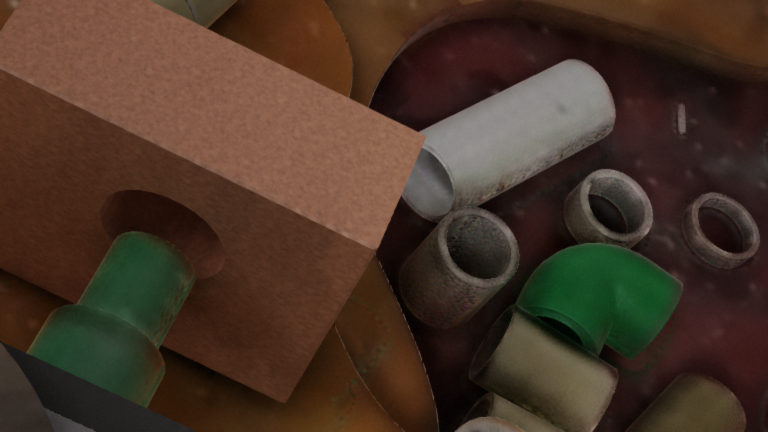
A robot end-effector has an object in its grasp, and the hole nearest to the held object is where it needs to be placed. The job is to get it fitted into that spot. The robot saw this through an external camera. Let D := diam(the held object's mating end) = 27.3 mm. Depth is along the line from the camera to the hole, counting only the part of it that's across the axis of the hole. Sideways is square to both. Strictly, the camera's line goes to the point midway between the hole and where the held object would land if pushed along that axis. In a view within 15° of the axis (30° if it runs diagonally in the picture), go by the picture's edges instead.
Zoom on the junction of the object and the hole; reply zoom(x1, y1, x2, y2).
zoom(70, 130, 370, 430)
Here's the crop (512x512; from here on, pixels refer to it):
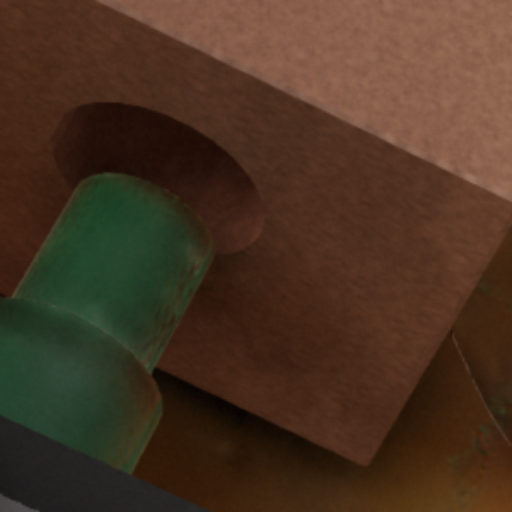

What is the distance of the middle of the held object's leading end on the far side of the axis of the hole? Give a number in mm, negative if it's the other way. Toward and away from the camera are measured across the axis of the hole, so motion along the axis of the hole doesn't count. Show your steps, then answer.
Leading end at (146, 221), hole at (157, 180)
Gap along the axis ≈ 3.1 mm
Pushed straight in, it lands at (156, 203)
Its miss has a component of 20.7 px to the far side
Scale that way ≈ 4.08 px/mm
Offset = 20.7 / 4.08 = 5.1 mm
Answer: 5.1

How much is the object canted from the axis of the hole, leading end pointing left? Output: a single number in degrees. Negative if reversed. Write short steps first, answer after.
Leading end at (146, 221)
30 mm back along its center line: (44, 404)
If it were straight, that would be at (47, 405)
The difference has a component of 2.5 px left
At about 8.15 px/mm, that's 2.5 / 8.15 = 0.3 mm
Its back end leans asin(0.3 / 30) = 1° that way, so its leading end points right
Answer: -1

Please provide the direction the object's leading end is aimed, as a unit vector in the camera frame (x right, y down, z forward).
[0.34, -0.74, 0.59]

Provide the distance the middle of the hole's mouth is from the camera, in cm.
36.0 cm
